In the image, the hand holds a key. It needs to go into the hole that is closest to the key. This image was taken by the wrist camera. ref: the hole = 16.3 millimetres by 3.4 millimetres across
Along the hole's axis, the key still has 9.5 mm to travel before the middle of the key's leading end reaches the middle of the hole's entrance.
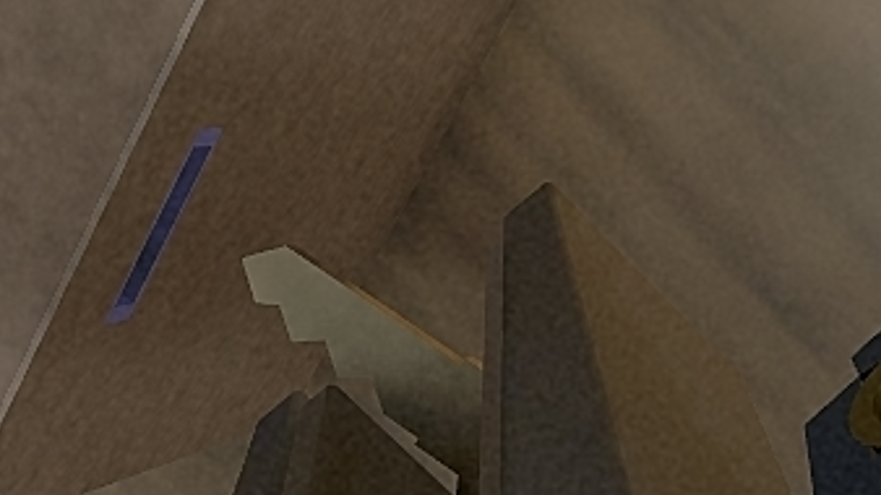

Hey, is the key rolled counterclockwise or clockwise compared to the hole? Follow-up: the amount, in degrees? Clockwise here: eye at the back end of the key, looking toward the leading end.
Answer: Clockwise, 3 degrees
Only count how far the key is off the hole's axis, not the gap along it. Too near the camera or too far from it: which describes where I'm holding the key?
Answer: Too near the camera.
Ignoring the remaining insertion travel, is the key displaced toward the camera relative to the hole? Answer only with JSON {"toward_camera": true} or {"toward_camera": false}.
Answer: {"toward_camera": true}
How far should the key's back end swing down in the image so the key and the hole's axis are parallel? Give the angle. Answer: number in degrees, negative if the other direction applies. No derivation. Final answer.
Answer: -1
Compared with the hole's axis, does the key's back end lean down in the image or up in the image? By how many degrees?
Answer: Down, 1 degree
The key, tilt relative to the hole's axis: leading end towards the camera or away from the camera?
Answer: Away
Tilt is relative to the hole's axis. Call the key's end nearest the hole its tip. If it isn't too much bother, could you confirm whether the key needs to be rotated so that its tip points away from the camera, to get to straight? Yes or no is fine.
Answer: No
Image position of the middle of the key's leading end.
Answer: (248, 256)
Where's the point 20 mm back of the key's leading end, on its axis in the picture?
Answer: (435, 391)
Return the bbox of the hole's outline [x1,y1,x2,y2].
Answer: [114, 146, 212, 307]
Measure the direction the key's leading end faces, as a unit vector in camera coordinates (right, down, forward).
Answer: [-0.75, -0.55, 0.37]
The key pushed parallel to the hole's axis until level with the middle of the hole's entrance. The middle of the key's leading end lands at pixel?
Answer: (162, 197)
